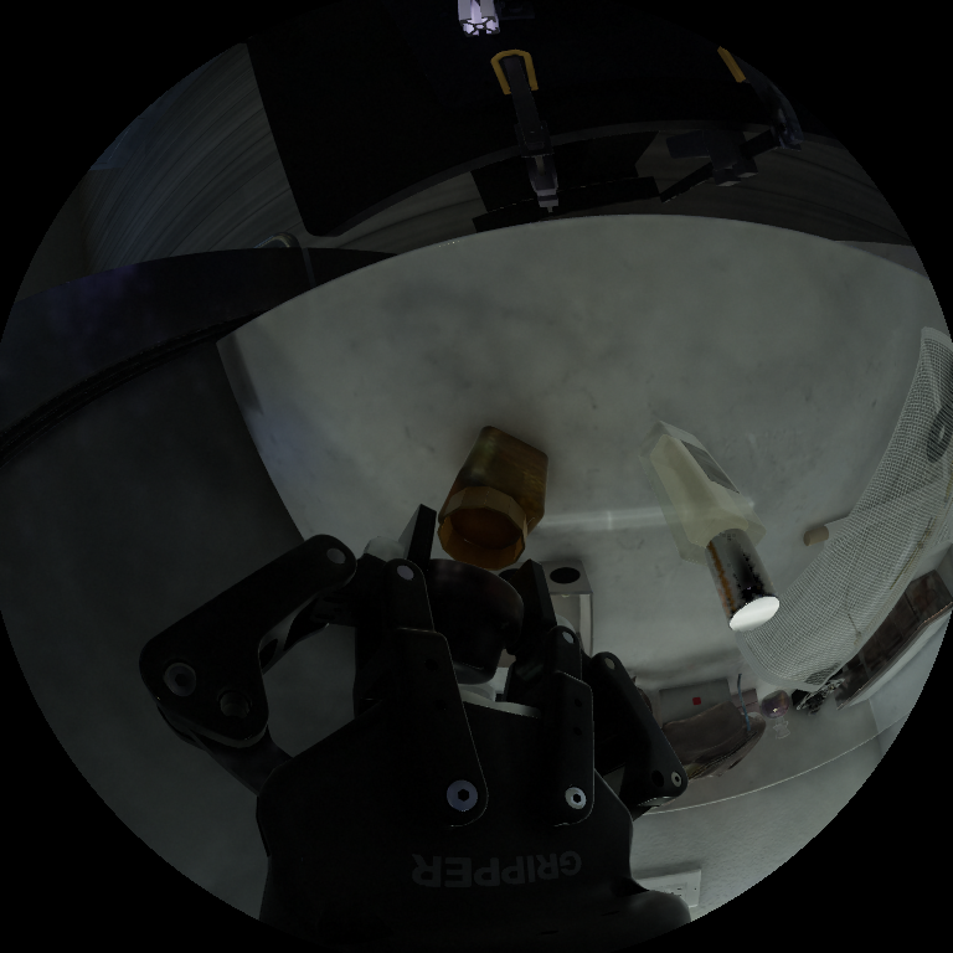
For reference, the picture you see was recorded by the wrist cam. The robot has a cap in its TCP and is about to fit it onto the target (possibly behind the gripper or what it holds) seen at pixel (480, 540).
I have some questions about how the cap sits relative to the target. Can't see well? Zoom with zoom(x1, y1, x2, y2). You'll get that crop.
zoom(340, 420, 570, 650)
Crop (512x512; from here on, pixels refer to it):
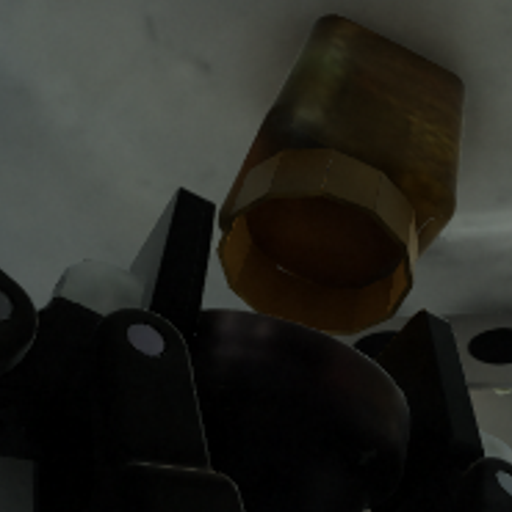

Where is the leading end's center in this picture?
(275, 385)

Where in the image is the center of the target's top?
(314, 268)

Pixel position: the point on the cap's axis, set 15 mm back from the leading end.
(252, 462)

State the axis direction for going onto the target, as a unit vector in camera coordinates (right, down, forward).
[0.19, -0.53, 0.83]

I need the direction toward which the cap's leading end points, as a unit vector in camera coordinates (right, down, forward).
[0.22, -0.61, 0.76]

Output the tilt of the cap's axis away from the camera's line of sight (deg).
60

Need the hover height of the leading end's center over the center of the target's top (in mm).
29.5

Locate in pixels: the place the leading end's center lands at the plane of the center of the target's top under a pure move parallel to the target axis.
(308, 268)

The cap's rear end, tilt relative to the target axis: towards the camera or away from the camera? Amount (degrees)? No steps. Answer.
6 degrees away

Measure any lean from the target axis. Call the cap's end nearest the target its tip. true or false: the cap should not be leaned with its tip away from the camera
false

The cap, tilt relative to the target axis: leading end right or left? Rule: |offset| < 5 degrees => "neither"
neither

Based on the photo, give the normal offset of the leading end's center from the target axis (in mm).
1.0
